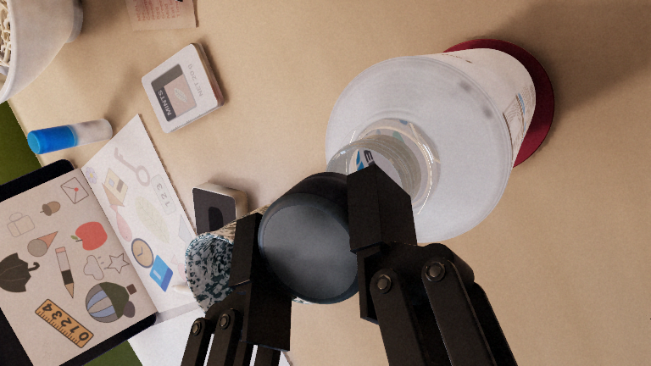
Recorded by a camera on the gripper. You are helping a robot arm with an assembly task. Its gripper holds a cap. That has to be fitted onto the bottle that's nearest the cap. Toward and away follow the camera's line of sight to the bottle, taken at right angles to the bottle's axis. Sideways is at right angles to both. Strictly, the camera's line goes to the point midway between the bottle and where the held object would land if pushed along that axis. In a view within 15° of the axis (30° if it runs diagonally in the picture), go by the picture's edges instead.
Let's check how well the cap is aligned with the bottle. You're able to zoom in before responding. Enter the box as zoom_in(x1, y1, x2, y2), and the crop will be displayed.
zoom_in(220, 100, 460, 340)
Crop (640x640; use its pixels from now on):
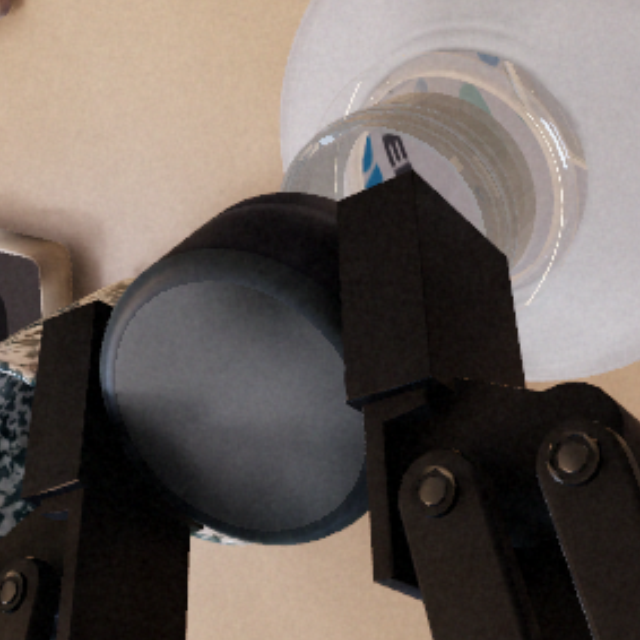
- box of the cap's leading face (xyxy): [179, 190, 451, 459]
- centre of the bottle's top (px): x=378, y=236
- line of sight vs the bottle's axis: 30 degrees
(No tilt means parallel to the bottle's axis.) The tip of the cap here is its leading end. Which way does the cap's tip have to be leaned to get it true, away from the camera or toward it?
Toward
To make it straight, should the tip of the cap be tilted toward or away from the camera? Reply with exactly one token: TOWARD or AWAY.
TOWARD
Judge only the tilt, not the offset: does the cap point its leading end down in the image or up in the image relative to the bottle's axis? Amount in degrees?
up, 5 degrees
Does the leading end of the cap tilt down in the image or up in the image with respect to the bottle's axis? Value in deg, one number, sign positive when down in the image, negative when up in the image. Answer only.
-5
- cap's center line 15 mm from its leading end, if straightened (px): x=233, y=390
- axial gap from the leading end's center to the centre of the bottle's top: 5.1 mm
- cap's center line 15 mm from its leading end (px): x=247, y=396
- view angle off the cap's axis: 34 degrees
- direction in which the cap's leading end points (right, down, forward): [0.40, -0.33, 0.86]
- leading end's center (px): x=307, y=330
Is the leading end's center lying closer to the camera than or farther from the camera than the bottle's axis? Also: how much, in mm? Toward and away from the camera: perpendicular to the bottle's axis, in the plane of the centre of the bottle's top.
farther, 10.7 mm
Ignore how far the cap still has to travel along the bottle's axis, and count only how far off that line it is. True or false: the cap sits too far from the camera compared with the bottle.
True
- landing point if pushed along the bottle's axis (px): x=329, y=312
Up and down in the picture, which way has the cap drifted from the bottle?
Down
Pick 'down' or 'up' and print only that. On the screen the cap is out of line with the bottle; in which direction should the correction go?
up
